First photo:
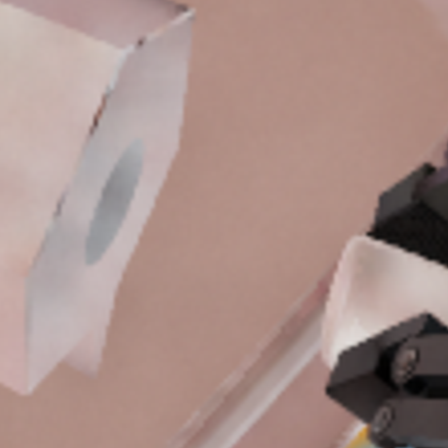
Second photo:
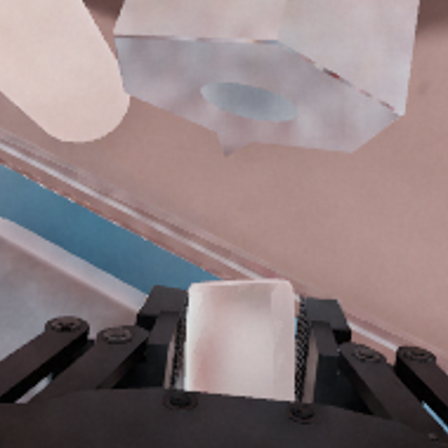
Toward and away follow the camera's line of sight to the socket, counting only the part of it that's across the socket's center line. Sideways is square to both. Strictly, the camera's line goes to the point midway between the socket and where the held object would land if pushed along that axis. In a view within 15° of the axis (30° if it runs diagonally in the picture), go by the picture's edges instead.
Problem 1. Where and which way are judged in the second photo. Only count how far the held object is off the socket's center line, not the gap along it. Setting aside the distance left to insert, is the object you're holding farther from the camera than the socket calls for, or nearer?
Farther

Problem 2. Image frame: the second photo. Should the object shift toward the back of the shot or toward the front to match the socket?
Toward the front

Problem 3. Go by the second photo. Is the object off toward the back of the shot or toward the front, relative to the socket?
Toward the back

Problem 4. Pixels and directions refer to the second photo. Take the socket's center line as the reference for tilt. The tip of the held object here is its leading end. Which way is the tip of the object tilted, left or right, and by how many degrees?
Left, 14 degrees

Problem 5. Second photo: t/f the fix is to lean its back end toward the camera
true

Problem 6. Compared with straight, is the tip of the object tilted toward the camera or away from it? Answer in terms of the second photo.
The tip is tilted 5° toward the camera.

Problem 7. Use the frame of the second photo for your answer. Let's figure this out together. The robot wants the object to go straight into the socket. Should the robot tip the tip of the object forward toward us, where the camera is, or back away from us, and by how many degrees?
Back away from us, 5 degrees.

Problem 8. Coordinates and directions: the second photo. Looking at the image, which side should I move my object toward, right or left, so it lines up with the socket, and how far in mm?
Left, 7.8 mm

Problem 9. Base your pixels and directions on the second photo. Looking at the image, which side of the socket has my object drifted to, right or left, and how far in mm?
Right, 7.8 mm

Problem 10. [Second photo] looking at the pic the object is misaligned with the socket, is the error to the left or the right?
to the right
